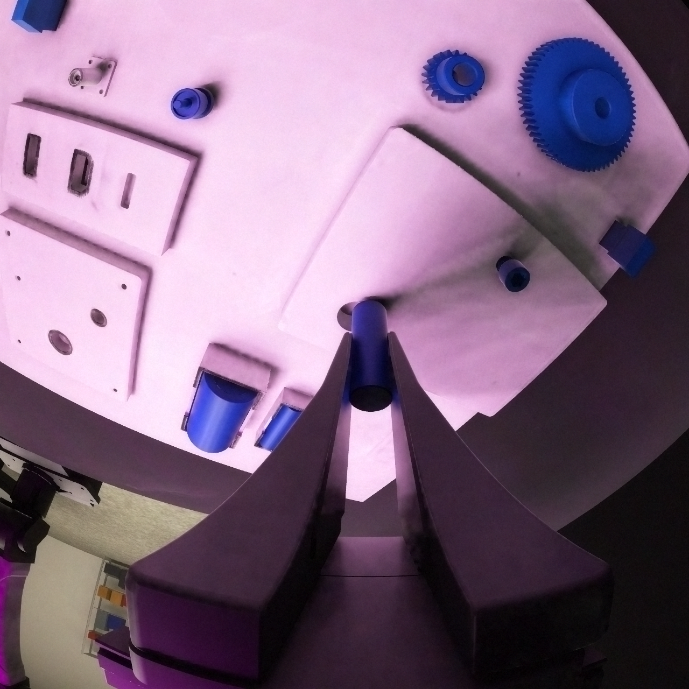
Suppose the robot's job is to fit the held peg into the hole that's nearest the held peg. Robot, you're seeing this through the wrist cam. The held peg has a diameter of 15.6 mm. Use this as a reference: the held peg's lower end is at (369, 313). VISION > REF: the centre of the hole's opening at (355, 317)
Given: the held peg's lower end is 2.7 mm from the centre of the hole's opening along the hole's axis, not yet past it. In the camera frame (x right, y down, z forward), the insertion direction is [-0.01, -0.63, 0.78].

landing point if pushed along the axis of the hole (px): (369, 310)

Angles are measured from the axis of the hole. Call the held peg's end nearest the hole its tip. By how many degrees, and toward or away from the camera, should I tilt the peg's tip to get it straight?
4.4 degrees, away from the camera.
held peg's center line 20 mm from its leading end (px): (370, 343)

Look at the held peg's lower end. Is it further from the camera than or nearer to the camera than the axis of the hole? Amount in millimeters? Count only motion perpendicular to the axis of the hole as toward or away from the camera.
3.3 mm nearer

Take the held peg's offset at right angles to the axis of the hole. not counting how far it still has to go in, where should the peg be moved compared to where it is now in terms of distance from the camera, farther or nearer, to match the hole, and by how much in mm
farther, 3.3 mm
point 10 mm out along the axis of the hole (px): (356, 329)
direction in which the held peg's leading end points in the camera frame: [0.04, -0.69, 0.72]

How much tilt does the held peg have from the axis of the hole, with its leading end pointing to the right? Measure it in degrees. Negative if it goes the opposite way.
3.4
